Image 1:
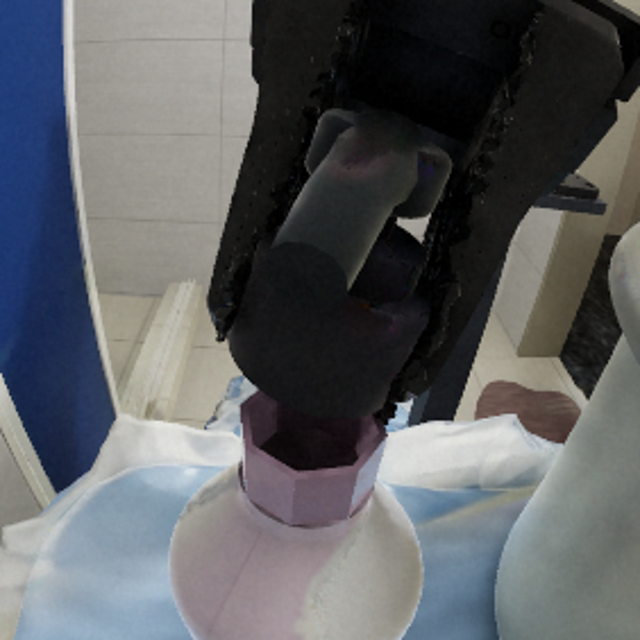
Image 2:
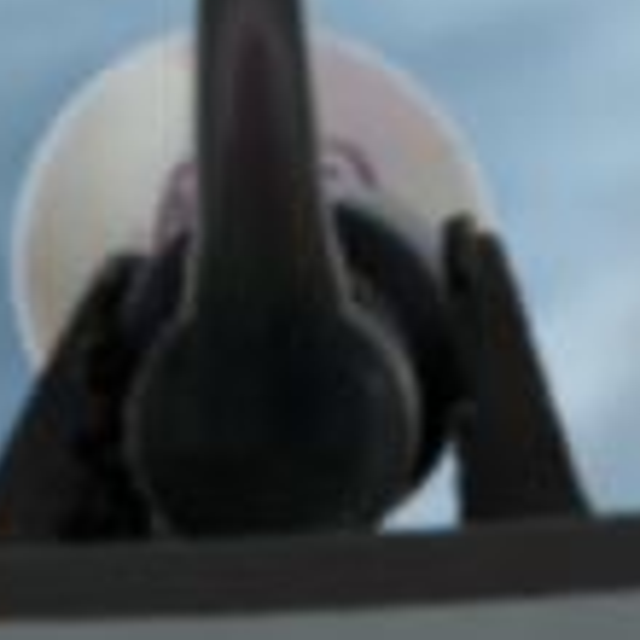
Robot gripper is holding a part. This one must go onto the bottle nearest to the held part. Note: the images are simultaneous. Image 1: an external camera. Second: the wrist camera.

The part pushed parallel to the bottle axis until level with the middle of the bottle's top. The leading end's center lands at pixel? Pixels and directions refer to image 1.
(310, 383)

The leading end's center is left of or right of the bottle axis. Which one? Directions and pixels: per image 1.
Left

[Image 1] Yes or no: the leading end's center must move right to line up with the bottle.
Yes

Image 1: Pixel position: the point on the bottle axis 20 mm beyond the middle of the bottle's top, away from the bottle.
(322, 325)

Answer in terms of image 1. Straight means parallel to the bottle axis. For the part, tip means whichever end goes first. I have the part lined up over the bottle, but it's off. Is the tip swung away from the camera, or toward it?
Toward the camera.

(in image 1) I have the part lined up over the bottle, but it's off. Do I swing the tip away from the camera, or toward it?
Away from the camera.

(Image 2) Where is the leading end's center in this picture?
(315, 340)

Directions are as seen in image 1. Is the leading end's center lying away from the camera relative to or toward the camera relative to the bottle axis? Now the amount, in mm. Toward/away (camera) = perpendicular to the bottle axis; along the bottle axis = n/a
9.4 mm away

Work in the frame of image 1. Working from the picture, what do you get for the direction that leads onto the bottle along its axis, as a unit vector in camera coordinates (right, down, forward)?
[-0.09, 0.88, 0.48]

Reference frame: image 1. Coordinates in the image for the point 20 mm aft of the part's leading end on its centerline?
(353, 256)

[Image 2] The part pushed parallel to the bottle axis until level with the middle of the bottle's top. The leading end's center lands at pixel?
(310, 337)

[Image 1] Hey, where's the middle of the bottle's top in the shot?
(312, 420)

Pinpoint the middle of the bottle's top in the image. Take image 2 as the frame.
(276, 247)

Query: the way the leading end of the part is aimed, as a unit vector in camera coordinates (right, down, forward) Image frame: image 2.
[0.20, -0.04, 0.98]

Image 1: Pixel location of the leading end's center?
(313, 355)

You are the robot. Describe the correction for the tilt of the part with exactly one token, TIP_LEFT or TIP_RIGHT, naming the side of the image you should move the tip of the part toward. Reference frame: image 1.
TIP_RIGHT

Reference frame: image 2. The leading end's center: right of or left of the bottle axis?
Right
